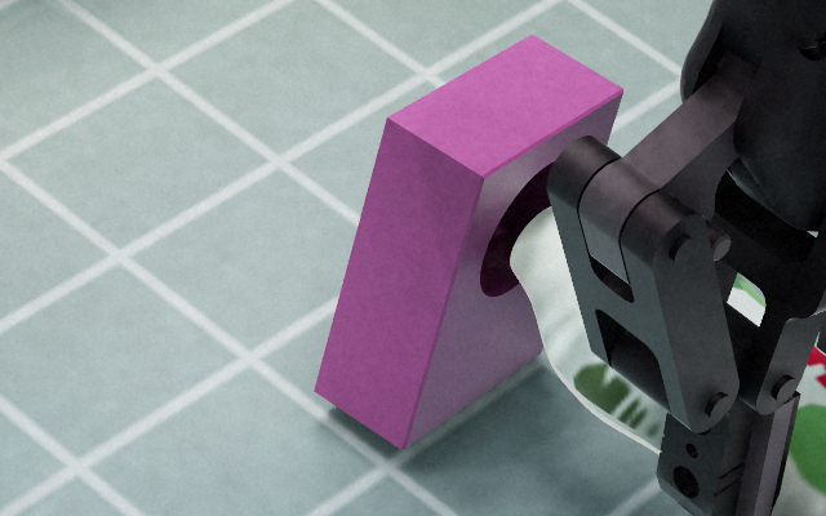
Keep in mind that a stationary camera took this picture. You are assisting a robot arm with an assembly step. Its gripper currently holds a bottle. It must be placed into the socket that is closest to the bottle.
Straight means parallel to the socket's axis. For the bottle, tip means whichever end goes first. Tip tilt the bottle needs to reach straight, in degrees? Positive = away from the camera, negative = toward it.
-8°
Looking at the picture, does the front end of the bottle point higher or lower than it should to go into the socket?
higher
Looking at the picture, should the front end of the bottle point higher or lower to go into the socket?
lower
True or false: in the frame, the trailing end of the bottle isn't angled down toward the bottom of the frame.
False
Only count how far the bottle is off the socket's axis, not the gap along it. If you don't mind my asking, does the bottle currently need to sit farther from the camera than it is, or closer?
closer
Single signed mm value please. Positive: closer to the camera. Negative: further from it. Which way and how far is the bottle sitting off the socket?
-3
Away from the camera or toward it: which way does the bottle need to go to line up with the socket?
toward
